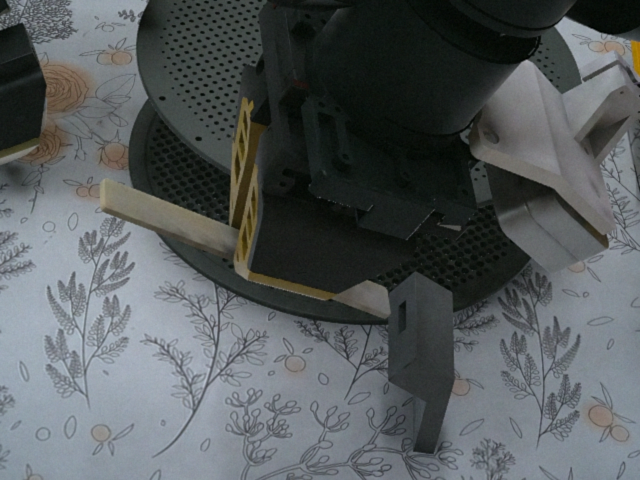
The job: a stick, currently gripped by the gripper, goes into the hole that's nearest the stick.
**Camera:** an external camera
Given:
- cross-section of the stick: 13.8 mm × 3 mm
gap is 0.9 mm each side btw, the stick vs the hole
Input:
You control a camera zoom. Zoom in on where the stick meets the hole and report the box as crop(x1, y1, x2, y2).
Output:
crop(340, 260, 440, 360)
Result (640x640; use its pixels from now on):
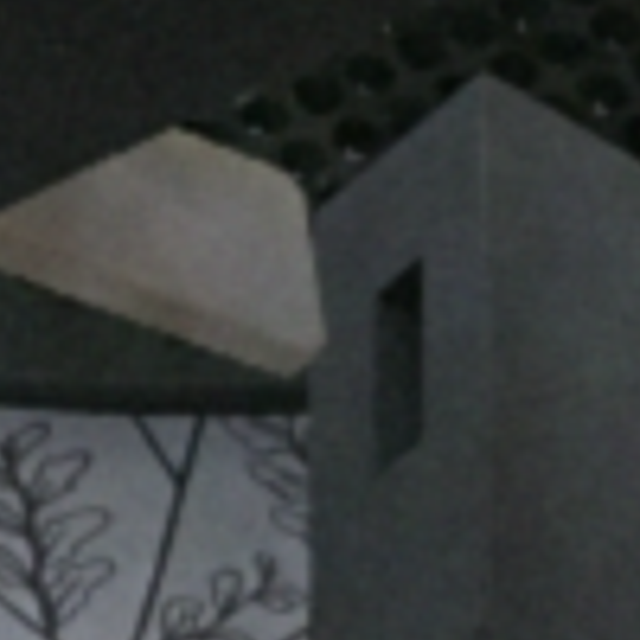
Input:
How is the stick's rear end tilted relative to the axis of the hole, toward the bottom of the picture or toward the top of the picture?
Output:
Down
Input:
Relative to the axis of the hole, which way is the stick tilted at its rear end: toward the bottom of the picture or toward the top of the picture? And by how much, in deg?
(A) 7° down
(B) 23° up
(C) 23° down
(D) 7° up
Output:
A
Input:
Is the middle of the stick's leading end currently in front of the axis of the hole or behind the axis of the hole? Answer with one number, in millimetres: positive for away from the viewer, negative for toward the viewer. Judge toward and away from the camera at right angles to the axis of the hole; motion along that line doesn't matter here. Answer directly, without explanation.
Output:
-2.3
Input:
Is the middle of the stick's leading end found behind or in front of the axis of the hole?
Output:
In front
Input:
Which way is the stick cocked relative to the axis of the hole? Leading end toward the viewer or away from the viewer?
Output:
Away
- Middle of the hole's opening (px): (399, 366)
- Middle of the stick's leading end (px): (302, 280)
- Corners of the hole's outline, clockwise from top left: (374, 294), (424, 253), (424, 439), (373, 480)
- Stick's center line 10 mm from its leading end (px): (176, 231)
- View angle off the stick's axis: 54°
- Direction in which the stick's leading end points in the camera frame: [0.78, 0.31, 0.54]
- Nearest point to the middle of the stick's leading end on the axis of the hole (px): (274, 295)
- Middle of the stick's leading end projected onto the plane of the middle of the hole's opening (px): (427, 351)
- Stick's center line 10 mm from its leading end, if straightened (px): (174, 207)
